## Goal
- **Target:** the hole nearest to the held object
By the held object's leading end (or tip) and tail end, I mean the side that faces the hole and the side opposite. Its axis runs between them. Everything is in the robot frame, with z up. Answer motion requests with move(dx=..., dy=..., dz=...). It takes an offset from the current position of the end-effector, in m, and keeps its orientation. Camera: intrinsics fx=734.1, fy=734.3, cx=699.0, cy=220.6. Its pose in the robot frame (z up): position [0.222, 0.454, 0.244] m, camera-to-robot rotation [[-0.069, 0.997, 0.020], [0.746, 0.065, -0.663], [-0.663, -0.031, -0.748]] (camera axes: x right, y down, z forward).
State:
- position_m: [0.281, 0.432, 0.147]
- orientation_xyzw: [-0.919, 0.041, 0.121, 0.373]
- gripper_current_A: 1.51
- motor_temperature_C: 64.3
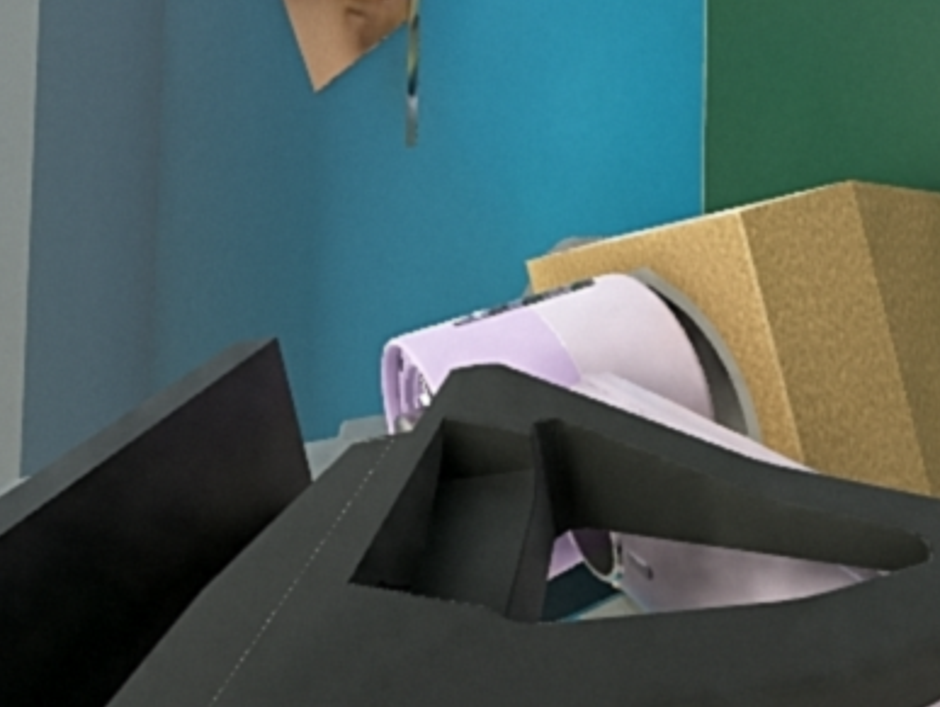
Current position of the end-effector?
[0.281, 0.432, 0.147]
